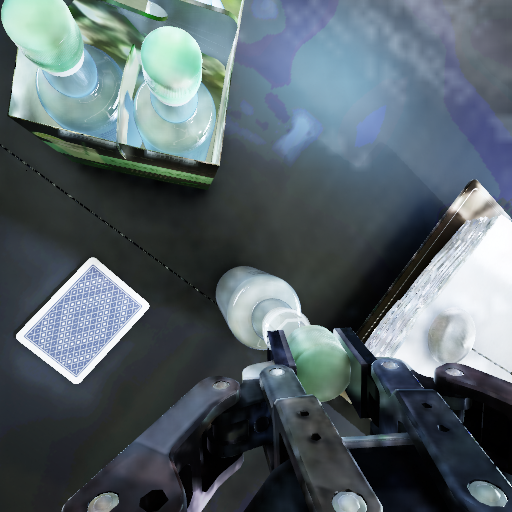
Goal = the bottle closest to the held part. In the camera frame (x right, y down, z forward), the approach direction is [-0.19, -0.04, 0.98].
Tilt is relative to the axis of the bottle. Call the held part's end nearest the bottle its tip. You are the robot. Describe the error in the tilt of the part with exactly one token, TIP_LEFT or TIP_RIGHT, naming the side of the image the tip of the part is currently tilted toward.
TIP_RIGHT
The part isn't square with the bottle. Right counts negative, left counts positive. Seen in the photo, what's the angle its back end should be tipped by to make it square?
-7°
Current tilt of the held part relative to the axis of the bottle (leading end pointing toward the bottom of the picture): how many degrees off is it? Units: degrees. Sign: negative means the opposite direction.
-8
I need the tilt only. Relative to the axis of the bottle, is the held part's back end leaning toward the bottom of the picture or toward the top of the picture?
Down
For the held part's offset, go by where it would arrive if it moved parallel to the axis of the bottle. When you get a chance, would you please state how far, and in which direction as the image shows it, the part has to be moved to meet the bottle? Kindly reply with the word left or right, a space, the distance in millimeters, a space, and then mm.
left 3.5 mm
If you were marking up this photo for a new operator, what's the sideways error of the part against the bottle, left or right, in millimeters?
Right, 3.5 mm
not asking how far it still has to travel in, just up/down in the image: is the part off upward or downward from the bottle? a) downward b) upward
a
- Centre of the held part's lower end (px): [310, 351]
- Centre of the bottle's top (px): [294, 339]
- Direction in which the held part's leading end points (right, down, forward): [-0.07, -0.18, 0.98]
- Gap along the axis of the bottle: 12.2 mm
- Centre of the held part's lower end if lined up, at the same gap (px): [302, 346]
